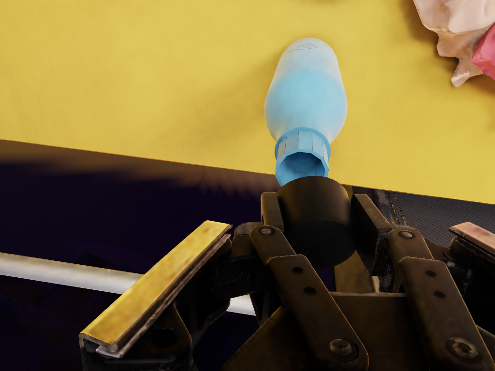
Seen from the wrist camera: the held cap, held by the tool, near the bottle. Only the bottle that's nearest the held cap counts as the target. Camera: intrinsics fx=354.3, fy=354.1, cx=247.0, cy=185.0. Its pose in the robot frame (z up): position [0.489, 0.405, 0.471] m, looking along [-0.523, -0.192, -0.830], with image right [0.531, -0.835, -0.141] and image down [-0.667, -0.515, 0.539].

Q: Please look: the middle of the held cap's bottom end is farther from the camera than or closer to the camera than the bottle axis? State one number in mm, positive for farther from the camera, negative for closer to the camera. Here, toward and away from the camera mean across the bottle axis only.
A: -4.9
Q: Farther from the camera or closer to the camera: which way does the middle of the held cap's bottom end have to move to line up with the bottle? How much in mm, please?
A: Farther, 4.9 mm
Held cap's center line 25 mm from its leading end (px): (316,244)
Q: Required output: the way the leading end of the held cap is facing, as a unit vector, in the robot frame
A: [0.07, 0.20, -0.98]
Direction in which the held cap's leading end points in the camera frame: [0.01, -0.68, 0.73]
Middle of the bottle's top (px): (301,172)
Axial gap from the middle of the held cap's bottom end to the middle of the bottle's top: 38.9 mm
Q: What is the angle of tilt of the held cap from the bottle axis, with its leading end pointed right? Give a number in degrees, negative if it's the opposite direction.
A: -7
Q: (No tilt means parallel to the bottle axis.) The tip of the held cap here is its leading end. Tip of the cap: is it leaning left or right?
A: Left.
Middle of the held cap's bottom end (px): (309,203)
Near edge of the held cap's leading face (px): (311,175)
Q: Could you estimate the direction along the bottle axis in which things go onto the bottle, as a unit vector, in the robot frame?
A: [0.00, 0.00, -1.00]
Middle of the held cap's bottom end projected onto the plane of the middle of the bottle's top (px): (309,165)
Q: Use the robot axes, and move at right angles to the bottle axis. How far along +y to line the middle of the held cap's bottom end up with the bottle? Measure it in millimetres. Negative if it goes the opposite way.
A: 0.7
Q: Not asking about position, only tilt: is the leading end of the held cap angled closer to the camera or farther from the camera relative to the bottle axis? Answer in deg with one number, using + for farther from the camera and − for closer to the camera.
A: -10
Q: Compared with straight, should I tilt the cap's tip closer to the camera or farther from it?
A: Farther from the camera.
